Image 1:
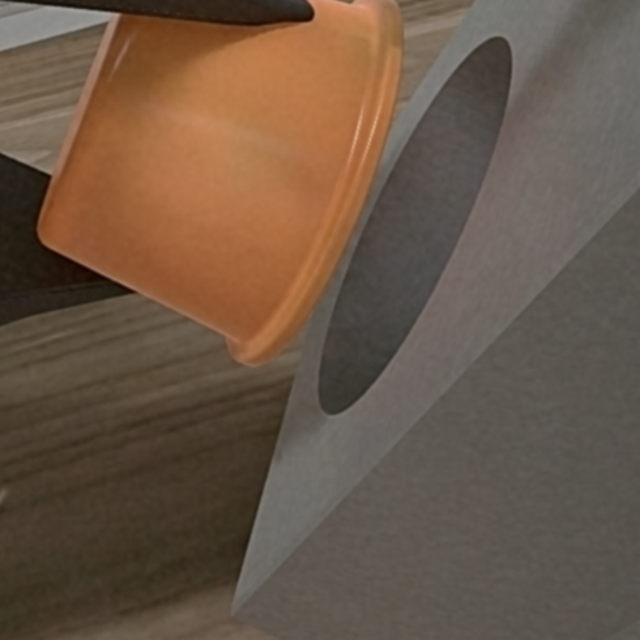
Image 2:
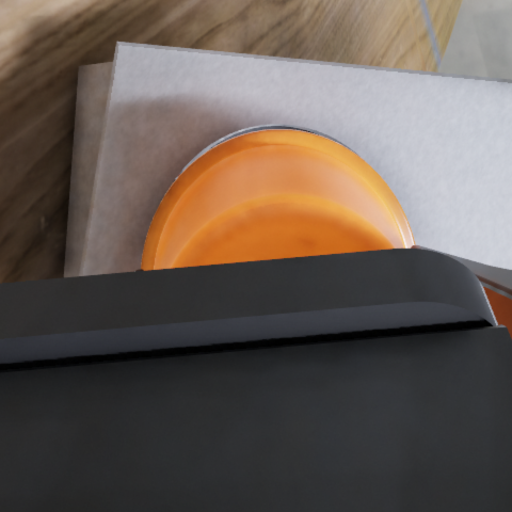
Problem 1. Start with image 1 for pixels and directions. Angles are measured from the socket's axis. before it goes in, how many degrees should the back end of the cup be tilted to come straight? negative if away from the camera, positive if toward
-7°
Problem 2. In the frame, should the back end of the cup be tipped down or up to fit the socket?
up
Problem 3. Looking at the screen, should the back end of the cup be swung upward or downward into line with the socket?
upward
